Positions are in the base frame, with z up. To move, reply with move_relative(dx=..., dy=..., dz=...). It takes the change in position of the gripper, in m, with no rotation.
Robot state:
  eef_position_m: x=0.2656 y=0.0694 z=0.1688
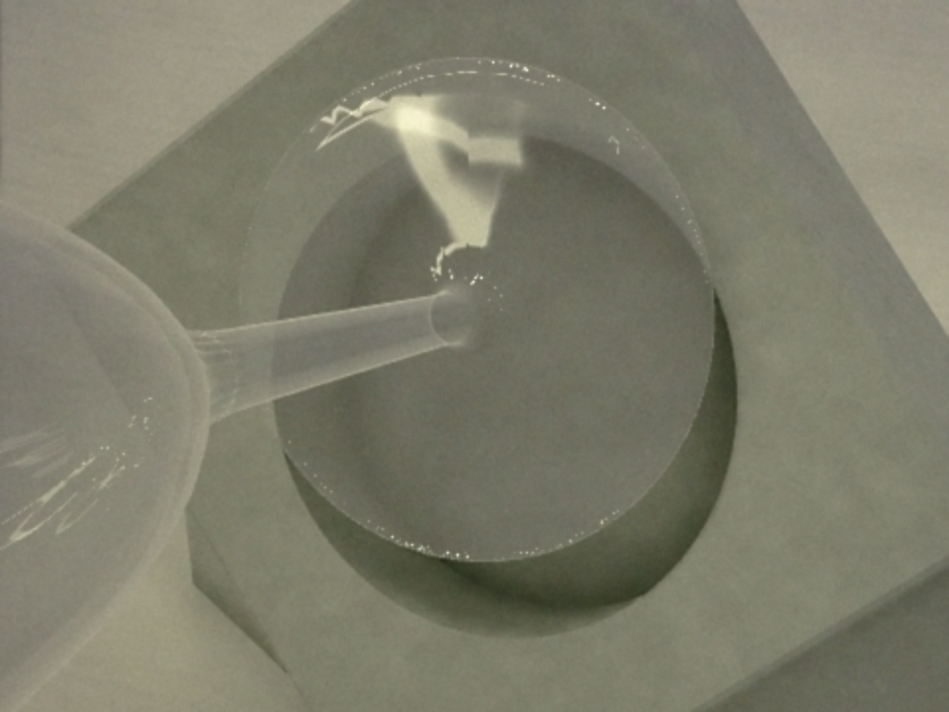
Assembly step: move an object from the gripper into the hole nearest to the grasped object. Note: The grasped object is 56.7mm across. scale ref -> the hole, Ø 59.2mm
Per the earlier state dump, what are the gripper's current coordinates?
x=0.2656 y=0.0694 z=0.1688

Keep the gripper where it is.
move_relative(dx=0.0000, dy=0.0000, dz=0.0000)
